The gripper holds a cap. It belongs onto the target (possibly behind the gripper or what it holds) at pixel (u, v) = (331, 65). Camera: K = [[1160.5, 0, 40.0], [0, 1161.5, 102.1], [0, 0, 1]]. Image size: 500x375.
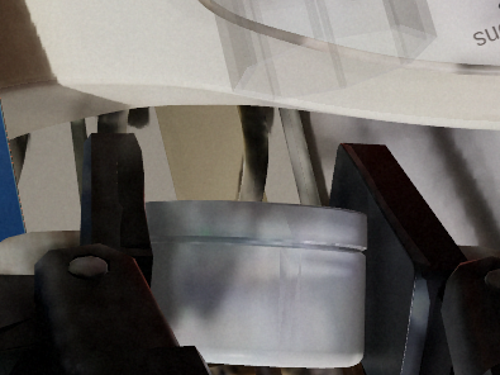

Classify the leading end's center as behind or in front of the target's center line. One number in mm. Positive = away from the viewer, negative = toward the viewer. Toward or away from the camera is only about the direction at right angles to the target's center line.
5.9
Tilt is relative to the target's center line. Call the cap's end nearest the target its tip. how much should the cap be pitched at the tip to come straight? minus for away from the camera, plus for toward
-4°
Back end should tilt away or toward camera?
toward
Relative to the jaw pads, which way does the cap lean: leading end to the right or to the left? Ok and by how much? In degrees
1° right
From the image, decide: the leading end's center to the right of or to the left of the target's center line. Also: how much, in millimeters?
15.1 mm left
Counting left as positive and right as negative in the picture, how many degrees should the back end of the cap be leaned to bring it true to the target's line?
-14°
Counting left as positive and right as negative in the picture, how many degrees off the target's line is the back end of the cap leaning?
14°
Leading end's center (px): (247, 210)
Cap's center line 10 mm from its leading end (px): (245, 286)
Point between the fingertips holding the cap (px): (228, 192)
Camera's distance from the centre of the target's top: 15.5 cm
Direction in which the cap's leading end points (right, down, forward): [0.05, -0.99, 0.16]
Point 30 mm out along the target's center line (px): (392, 294)
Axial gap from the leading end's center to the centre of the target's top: 15.1 mm
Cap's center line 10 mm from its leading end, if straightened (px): (264, 284)
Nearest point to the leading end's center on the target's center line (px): (361, 177)
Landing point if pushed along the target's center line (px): (222, 104)
